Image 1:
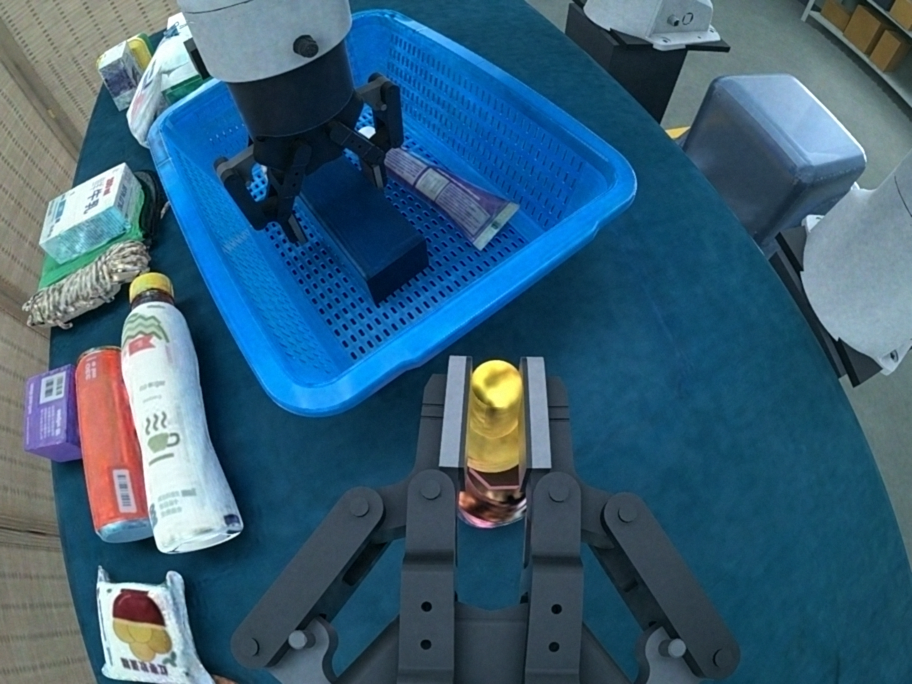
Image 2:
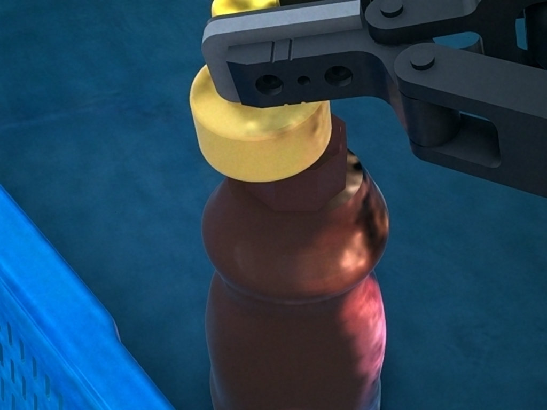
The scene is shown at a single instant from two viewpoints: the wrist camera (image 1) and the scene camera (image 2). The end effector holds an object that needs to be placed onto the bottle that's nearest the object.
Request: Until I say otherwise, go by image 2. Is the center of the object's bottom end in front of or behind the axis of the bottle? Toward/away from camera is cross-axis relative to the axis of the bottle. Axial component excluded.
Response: in front
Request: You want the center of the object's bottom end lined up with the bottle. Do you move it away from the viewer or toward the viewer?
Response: away
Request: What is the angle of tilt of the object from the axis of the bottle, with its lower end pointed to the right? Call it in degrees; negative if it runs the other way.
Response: 5
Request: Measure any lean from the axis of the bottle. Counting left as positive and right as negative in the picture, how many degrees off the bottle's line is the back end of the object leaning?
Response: 5°
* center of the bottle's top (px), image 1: (504, 451)
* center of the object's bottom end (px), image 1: (491, 428)
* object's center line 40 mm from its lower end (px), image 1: (495, 389)
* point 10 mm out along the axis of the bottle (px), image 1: (506, 447)
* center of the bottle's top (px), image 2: (296, 137)
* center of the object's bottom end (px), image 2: (265, 136)
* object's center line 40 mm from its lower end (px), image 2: (247, 18)
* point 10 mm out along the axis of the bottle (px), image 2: (296, 110)
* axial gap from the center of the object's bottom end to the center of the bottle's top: 5.7 mm
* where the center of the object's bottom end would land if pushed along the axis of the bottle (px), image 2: (265, 151)
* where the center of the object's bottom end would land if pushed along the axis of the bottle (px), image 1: (490, 431)
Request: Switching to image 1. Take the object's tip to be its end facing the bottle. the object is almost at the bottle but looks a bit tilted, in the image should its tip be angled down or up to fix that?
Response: its tip should be angled up.
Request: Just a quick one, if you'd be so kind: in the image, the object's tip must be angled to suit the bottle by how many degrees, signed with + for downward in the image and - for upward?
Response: -5°
